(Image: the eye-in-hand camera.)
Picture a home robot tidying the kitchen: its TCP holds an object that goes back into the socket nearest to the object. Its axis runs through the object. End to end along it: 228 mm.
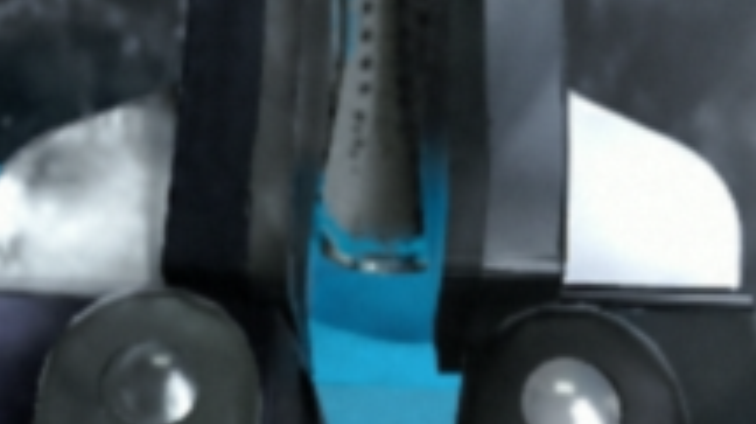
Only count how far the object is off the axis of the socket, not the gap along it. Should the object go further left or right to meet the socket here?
right
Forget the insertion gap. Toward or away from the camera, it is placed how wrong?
Too much toward the camera
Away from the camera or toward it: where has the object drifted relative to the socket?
Toward it
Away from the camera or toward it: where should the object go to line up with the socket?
Away from it
